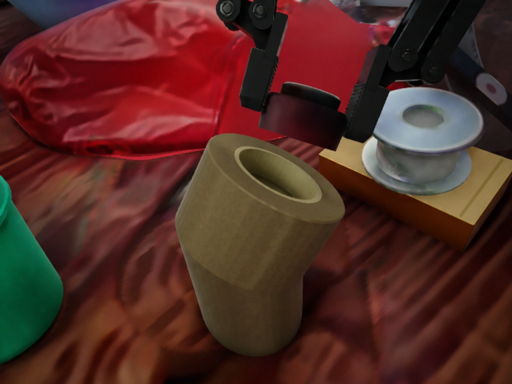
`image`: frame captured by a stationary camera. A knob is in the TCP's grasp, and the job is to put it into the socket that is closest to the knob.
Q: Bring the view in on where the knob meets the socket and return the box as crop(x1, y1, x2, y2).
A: crop(180, 40, 360, 220)
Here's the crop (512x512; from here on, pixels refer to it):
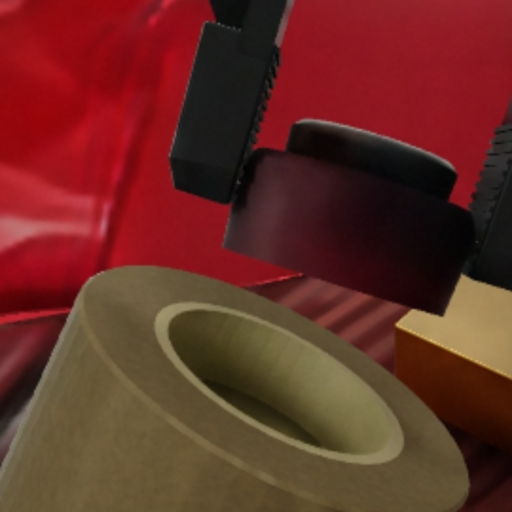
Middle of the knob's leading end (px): (331, 282)
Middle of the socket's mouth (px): (281, 378)
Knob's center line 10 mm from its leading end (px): (357, 203)
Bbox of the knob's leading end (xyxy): [220, 247, 443, 317]
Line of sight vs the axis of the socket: 69.1 degrees
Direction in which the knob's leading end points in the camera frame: [-0.29, 0.94, 0.17]
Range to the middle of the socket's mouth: 14.1 cm
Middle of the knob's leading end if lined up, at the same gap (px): (329, 292)
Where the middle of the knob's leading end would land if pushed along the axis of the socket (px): (285, 365)
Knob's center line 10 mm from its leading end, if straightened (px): (371, 210)
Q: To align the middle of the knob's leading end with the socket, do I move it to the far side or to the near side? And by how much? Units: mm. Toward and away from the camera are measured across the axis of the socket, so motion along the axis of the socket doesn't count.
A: Near side, 4.7 mm
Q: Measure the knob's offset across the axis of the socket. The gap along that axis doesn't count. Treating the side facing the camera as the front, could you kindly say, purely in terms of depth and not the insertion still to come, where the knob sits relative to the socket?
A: Behind it
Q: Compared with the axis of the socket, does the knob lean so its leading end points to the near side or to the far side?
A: Near side
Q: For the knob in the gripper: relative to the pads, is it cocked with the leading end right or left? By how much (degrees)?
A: 0.0 degrees
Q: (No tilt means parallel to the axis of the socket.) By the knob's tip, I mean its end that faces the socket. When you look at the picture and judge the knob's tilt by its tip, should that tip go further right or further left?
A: The tip should go further left.
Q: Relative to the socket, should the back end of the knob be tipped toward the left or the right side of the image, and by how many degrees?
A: Toward the right side, 11.3 degrees
